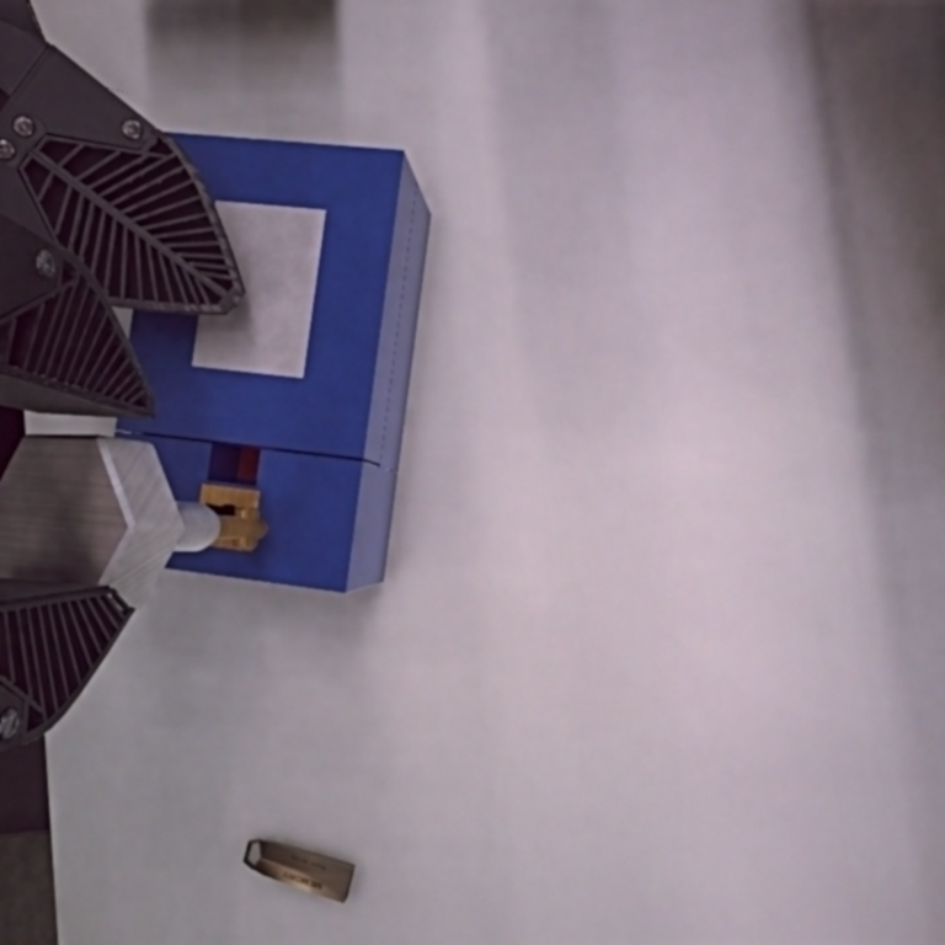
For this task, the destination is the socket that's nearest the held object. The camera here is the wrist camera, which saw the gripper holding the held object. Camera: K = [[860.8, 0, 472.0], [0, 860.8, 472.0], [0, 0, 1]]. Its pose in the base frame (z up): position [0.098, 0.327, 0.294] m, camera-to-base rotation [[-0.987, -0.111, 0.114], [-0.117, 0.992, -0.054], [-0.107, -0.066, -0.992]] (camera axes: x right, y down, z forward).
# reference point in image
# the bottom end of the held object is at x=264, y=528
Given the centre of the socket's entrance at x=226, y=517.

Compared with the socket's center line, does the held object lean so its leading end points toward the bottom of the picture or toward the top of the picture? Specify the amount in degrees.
0 degrees
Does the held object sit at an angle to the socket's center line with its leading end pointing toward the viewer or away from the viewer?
toward
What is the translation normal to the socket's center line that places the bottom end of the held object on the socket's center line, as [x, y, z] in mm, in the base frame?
[14.2, -1.5, 0.0]
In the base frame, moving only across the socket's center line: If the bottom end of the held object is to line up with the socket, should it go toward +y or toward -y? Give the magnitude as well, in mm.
1.5 mm -y
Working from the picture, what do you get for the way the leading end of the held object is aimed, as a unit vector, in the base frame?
[-0.26, -0.02, -0.97]
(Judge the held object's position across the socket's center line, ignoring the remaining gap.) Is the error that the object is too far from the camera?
No
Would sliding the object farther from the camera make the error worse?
No
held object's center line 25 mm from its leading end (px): x=206, y=526
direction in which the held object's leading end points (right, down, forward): [0.36, 0.08, 0.93]
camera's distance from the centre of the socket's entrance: 26.0 cm
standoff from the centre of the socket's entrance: 7.1 mm
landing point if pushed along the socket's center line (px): x=272, y=528
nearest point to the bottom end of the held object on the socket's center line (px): x=216, y=517
